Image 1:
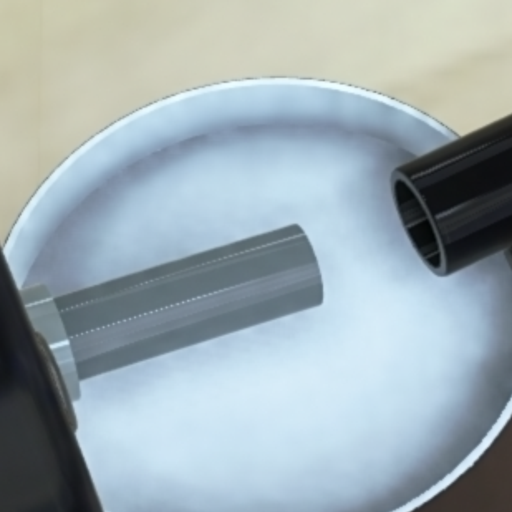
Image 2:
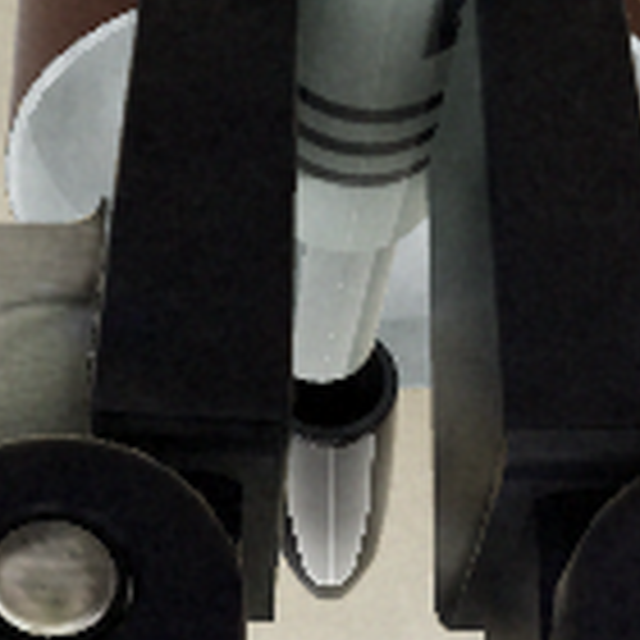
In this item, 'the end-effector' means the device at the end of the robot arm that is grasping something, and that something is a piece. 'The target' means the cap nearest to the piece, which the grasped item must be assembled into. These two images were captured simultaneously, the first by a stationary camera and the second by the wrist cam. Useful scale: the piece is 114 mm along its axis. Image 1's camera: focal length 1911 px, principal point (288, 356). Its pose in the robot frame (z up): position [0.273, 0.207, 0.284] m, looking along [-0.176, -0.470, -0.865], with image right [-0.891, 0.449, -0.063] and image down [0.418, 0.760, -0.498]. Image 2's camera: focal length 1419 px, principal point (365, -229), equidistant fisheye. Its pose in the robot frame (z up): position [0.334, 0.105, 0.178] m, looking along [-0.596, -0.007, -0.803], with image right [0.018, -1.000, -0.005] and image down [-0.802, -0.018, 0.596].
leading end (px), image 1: (306, 264)
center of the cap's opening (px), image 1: (417, 224)
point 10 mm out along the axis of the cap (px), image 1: (334, 263)
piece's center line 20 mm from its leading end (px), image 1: (124, 322)
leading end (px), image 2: (319, 332)
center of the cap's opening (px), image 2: (328, 378)
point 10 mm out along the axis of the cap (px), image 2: (328, 321)
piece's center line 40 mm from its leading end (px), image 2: (364, 56)
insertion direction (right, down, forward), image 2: [-0.02, 0.81, 0.59]
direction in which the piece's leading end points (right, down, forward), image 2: [-0.09, 0.73, 0.68]
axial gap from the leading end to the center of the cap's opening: 13.4 mm
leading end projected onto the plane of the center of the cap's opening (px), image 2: (320, 408)
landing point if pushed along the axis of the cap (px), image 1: (420, 211)

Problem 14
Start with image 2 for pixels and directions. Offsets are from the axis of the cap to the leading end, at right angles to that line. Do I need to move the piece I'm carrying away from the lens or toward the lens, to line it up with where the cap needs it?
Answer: I need to move it away from the lens.

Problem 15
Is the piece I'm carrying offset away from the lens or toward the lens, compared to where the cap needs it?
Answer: It's offset toward the lens.

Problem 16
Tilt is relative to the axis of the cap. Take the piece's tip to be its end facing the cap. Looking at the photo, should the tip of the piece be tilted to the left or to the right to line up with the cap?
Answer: To the right.

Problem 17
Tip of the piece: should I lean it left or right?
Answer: Right.

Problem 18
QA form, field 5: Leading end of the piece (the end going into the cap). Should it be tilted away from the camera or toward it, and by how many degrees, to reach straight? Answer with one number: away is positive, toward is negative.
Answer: -7°

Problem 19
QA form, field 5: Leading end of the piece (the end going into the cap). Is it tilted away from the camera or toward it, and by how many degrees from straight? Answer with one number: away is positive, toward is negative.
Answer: 7°

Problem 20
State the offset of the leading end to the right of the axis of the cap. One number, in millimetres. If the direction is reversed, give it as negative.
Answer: -0.7
